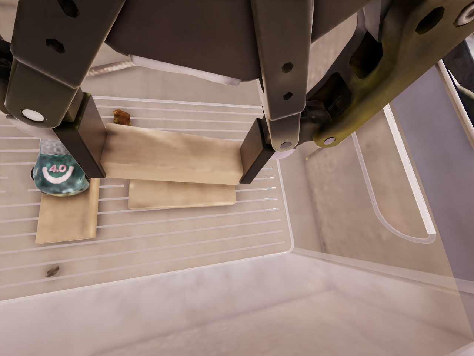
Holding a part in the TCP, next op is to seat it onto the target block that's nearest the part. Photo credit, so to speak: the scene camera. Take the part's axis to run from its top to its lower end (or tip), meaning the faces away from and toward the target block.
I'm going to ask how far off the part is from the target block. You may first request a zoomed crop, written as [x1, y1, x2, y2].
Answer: [60, 80, 310, 330]
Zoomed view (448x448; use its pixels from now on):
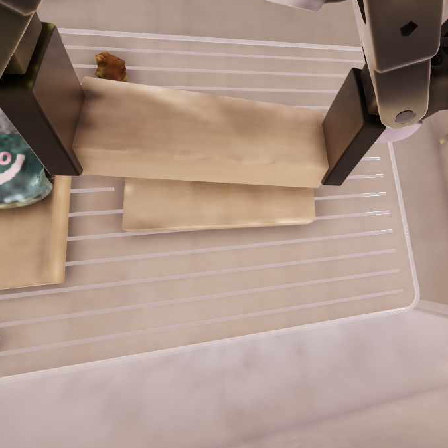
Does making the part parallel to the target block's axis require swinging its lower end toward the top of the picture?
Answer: Yes
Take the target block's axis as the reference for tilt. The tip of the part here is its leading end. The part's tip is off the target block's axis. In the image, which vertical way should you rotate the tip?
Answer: Up
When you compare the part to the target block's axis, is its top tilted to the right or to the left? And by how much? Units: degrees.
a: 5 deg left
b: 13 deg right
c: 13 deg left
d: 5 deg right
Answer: d
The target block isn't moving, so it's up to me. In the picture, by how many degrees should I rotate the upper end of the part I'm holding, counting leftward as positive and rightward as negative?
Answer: 5°
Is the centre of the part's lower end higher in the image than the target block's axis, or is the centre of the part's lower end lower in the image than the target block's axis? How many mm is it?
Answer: 10 mm higher
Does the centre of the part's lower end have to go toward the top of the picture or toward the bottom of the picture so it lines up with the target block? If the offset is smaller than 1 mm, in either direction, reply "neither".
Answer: Down
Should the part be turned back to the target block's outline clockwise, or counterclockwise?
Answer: counterclockwise
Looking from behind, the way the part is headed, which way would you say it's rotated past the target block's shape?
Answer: Clockwise.
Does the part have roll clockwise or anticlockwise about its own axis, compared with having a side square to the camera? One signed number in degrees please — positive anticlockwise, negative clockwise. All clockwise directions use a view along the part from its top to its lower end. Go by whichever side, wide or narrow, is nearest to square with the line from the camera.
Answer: 5
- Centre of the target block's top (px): (225, 195)
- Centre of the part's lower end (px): (212, 150)
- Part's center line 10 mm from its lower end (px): (214, 133)
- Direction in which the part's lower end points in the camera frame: [-0.33, 0.50, 0.80]
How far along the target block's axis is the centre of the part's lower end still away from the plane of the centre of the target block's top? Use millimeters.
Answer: Hard to tell from nearly end-on: roughly 19 to 34 mm. A side view would settle it.
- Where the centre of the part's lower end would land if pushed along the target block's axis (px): (214, 170)
